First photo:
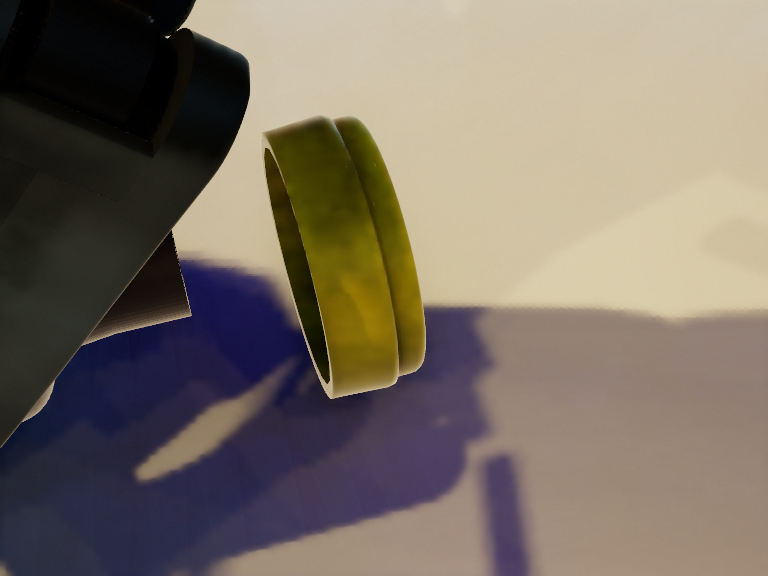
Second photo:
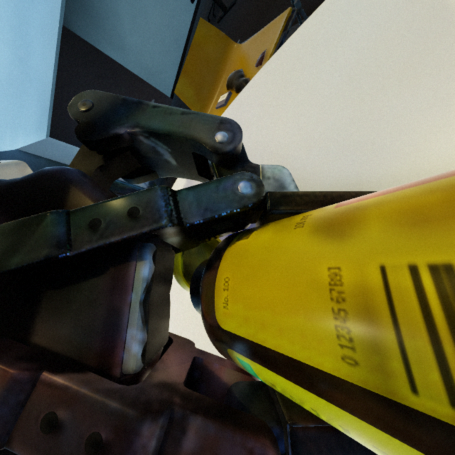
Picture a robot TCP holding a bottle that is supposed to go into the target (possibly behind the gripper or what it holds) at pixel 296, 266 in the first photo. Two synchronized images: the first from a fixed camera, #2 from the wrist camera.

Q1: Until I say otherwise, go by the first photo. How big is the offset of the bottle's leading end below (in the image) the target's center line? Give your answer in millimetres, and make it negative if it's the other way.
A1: -11.8

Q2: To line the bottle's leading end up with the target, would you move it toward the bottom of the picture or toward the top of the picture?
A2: down

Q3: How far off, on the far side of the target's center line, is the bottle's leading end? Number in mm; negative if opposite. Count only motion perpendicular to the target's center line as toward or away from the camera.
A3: 9.3

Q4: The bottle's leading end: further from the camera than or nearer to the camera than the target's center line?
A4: further

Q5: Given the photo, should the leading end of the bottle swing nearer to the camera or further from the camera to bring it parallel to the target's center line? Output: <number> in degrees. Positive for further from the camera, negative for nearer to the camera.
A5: 1
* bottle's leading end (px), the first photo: (167, 214)
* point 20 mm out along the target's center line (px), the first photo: (158, 302)
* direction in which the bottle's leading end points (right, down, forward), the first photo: [0.96, -0.23, 0.14]
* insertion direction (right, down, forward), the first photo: [0.96, -0.25, 0.15]
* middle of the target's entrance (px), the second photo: (207, 261)
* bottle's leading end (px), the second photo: (215, 286)
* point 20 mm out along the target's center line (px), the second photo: (227, 258)
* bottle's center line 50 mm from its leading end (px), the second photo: (310, 295)
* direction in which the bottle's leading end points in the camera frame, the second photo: [-0.63, 0.22, 0.75]
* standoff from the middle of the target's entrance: 15.5 mm
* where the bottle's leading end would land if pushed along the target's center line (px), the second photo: (200, 285)
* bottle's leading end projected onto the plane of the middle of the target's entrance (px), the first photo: (270, 188)

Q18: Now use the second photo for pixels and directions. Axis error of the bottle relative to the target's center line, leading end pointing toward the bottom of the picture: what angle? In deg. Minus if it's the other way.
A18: -1
